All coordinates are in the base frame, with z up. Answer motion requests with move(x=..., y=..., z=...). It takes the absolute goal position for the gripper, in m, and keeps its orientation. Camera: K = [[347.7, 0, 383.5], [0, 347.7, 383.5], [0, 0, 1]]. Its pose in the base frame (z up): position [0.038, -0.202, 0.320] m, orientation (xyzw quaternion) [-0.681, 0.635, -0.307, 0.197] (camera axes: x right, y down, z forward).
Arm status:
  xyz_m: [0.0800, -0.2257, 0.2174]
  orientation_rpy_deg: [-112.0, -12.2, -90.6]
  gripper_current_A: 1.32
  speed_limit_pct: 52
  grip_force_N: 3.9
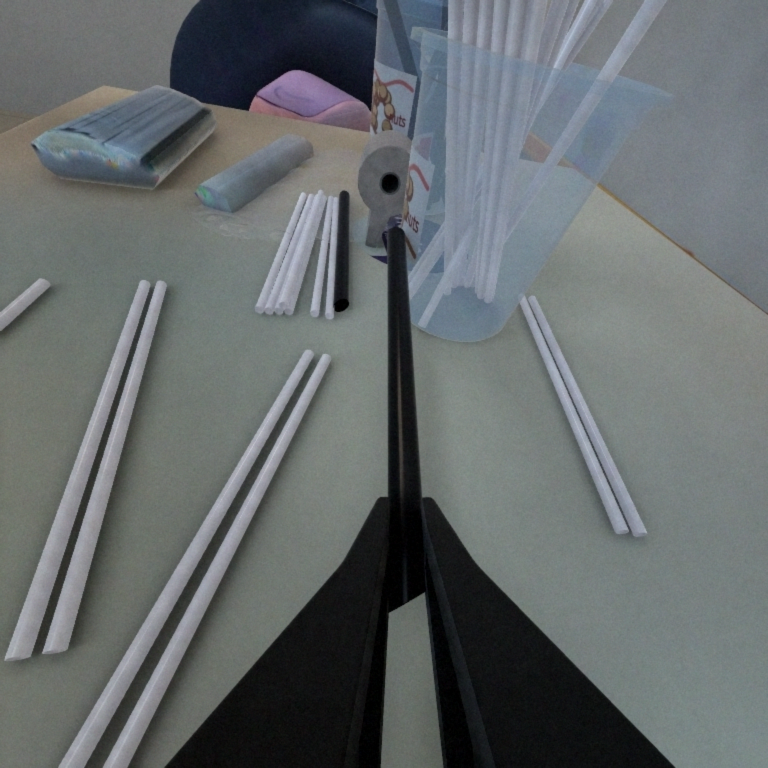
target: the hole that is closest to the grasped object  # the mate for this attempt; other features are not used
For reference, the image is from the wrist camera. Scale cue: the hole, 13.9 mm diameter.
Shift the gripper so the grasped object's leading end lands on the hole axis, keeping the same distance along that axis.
move(x=0.0800, y=-0.2224, z=0.2165)
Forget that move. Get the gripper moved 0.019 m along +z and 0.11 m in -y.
move(x=0.0800, y=-0.3357, z=0.2364)
